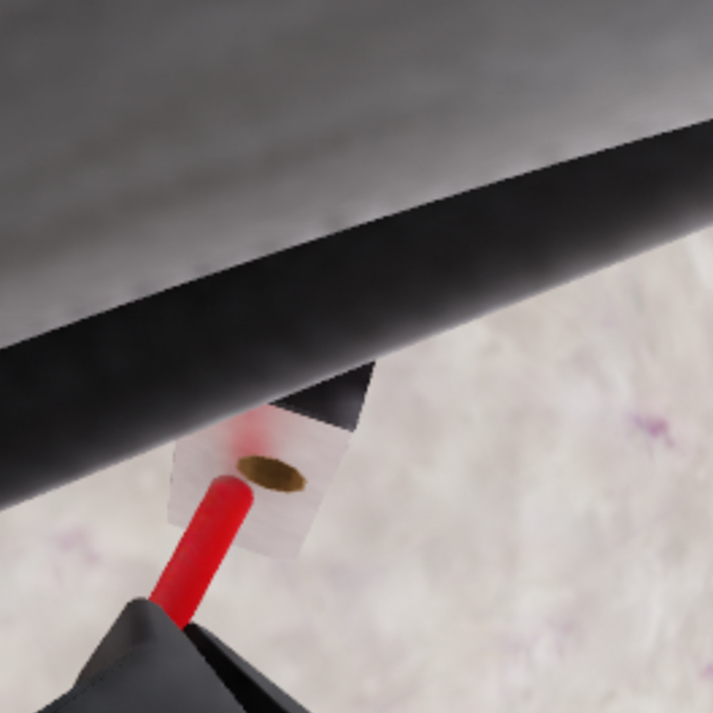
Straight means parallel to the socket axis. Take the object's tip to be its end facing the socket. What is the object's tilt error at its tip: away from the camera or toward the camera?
The tip is off by 7° toward the camera.

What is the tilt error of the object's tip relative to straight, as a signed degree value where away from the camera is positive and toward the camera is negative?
-7°

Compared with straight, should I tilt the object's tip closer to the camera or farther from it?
Farther from the camera.

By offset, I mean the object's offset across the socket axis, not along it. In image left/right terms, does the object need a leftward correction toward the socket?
No

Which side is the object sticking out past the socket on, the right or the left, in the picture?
left

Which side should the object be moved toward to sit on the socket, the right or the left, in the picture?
right

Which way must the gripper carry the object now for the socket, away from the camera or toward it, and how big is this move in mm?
Toward the camera, 3 mm.

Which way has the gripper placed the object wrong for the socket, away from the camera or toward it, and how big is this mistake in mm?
Away from the camera, 3 mm.

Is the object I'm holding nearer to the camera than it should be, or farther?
It's farther than it should be.

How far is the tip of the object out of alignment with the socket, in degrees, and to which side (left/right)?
9 degrees, right
